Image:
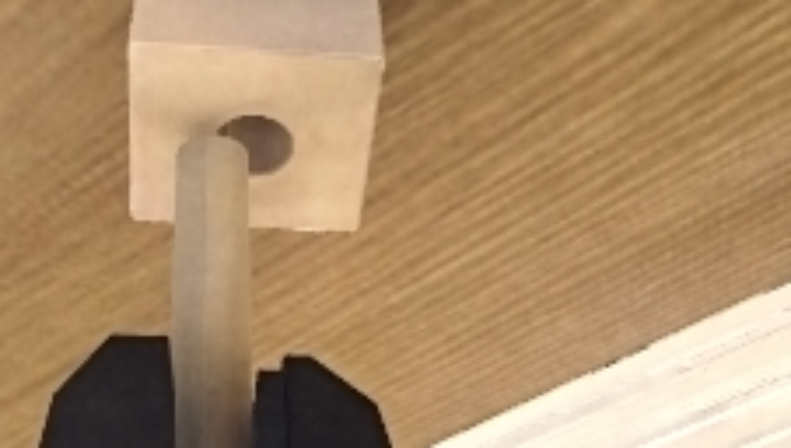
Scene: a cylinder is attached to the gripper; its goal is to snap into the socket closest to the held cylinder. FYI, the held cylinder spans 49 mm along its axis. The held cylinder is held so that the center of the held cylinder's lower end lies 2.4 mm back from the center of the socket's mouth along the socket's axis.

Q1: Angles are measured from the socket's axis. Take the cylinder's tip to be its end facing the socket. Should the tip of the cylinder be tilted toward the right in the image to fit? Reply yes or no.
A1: yes
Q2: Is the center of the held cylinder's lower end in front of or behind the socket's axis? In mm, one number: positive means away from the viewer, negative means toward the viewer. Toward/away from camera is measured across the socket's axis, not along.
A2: 0
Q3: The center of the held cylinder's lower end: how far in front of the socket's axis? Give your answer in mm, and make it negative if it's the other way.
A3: 0
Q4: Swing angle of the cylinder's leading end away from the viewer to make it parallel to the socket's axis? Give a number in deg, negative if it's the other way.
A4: 13
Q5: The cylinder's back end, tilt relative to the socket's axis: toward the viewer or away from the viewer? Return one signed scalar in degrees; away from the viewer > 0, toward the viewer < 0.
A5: 13
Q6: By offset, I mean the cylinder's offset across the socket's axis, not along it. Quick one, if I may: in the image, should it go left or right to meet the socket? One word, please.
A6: right
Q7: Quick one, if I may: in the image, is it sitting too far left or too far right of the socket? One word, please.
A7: left
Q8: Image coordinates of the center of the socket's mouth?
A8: (253, 147)
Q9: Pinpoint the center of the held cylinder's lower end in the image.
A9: (212, 156)
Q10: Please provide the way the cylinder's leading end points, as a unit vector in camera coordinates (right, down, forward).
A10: [0.00, -0.85, 0.53]
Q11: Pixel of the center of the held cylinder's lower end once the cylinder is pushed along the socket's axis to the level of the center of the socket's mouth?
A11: (212, 143)
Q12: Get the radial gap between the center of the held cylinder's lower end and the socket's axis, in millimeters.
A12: 5
